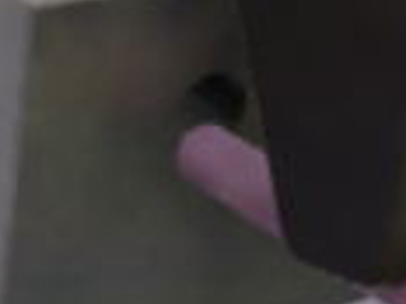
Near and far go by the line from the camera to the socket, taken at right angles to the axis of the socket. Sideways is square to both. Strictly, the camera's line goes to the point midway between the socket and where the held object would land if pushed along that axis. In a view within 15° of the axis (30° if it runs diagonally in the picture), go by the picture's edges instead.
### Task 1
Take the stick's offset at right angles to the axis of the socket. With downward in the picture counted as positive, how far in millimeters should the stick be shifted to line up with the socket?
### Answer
-3.6 mm
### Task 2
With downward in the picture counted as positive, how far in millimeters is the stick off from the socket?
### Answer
+3.6 mm
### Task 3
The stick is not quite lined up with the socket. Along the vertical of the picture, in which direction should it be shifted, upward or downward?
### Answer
Upward
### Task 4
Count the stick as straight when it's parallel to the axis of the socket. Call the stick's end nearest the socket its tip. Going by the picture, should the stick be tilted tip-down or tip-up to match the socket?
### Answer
tip-up
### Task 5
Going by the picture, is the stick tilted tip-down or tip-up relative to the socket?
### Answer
tip-down
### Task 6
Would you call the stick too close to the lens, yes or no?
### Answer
Yes
